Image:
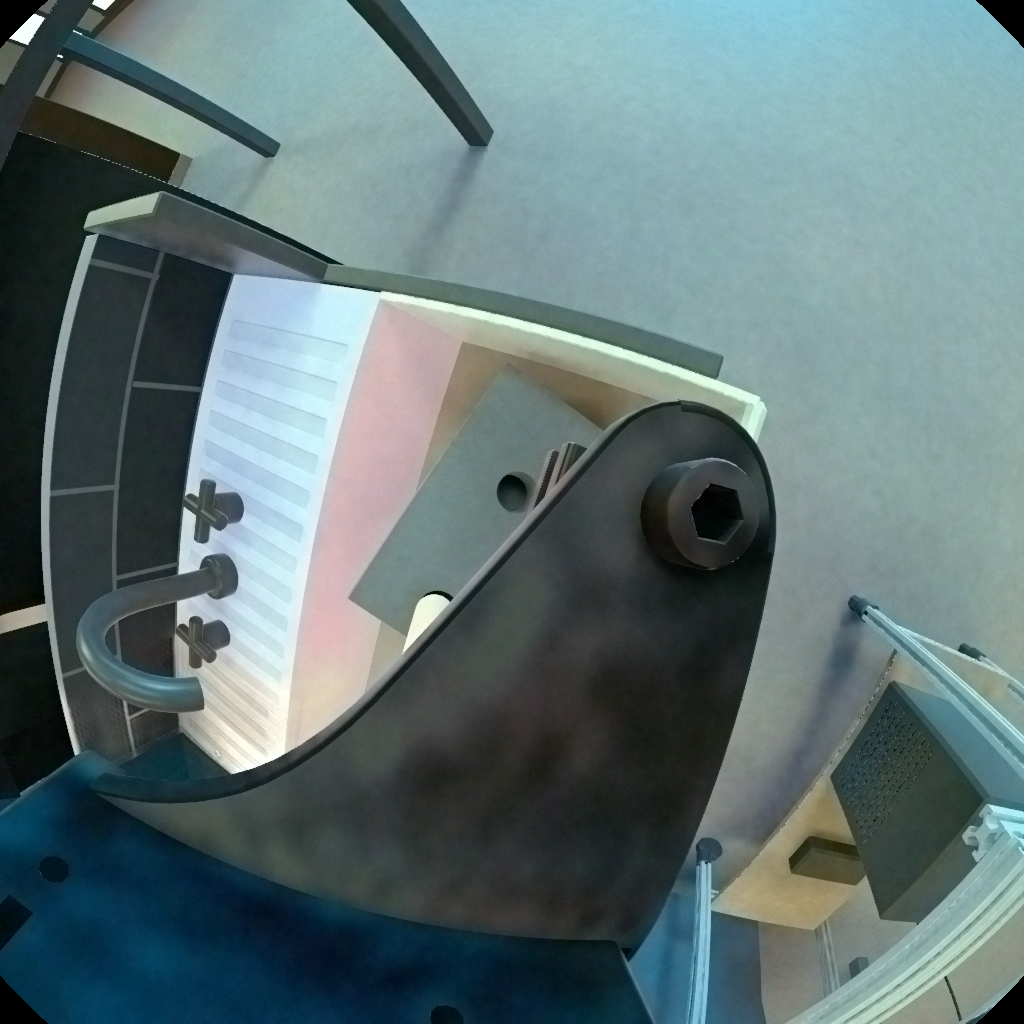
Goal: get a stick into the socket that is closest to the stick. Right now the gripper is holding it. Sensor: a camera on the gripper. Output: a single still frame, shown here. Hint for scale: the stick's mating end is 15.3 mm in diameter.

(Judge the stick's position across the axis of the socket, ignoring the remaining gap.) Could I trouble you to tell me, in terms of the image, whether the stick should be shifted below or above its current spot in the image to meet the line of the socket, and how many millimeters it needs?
Below, 4.7 mm
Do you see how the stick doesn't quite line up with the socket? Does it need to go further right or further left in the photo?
It needs to go further right.
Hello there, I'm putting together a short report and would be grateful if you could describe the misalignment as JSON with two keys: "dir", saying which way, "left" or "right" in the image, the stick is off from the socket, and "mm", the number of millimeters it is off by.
{"dir": "left", "mm": 1.1}
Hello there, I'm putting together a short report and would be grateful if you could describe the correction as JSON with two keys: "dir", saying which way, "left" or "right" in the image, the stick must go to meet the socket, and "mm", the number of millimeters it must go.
{"dir": "right", "mm": 1.1}
